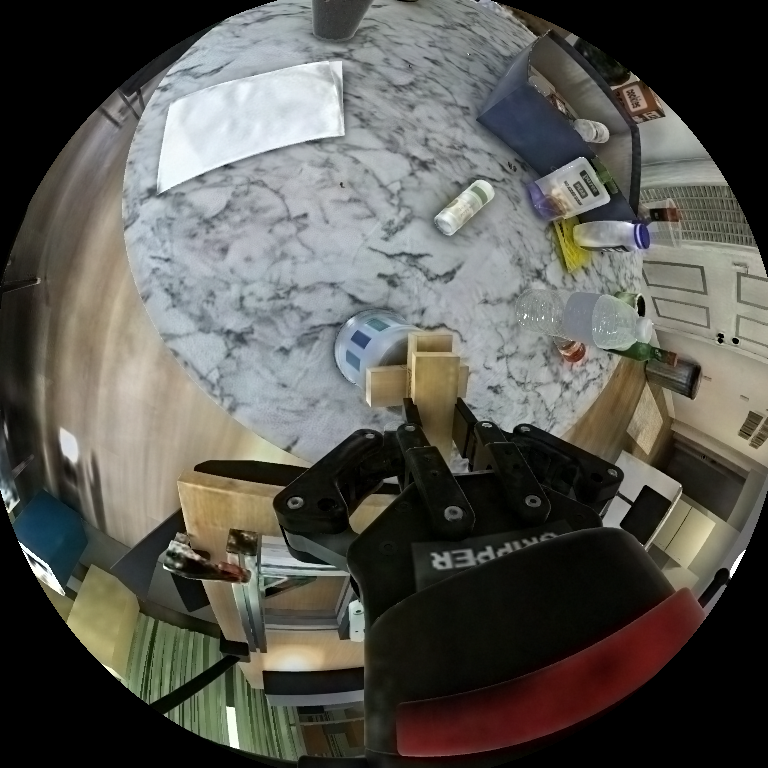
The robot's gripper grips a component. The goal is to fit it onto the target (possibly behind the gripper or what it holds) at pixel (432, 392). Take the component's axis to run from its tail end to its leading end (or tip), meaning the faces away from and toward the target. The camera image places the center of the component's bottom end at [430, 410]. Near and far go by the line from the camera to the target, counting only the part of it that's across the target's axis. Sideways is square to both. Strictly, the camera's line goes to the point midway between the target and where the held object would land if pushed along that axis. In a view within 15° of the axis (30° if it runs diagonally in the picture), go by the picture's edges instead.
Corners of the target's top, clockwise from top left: [416, 334], [453, 334], [444, 440], [411, 446]
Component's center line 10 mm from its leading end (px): [433, 416]
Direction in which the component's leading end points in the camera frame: [-0.03, -0.29, 0.96]
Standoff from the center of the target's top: 0.69 cm
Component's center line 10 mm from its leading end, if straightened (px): [437, 416]
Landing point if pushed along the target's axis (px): [425, 406]
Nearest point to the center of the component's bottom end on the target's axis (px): [437, 396]

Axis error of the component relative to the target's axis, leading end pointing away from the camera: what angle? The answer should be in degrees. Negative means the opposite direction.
12.3

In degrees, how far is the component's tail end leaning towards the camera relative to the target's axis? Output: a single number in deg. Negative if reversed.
12.3
